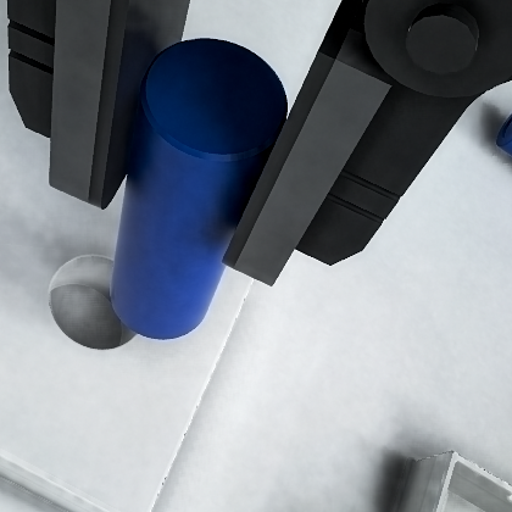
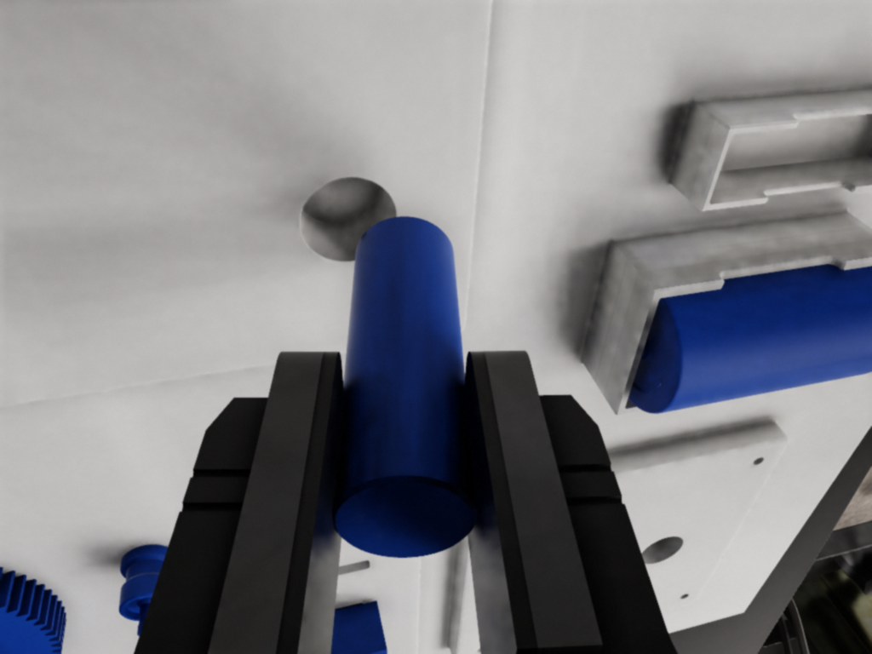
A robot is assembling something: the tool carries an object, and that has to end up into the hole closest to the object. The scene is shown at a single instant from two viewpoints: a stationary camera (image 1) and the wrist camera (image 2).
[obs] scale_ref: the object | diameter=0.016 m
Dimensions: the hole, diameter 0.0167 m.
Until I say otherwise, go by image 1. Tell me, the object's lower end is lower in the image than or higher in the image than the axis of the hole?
lower
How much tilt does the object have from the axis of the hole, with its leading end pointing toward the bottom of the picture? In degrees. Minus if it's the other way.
+4
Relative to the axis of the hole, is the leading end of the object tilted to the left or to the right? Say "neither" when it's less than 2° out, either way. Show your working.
Leading end at (159, 294)
30 mm back along its center line: (188, 191)
If it were straight, that would be at (239, 211)
The difference has a component of 48.7 px to the left
At about 7.35 px/mm, that's 48.7 / 7.35 = 6.6 mm
Its tail end leans asin(6.6 / 30) = 13° that way, so its leading end points to the right
=> right
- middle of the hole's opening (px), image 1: (98, 301)
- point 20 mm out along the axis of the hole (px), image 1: (134, 255)
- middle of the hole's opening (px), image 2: (349, 221)
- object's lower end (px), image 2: (404, 256)
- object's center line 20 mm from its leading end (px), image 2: (404, 340)
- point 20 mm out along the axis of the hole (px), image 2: (370, 288)
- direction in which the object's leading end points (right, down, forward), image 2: [-0.03, -0.67, 0.74]
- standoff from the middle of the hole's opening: 13.0 mm
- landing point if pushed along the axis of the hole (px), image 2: (388, 215)
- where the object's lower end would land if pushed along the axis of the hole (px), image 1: (134, 320)
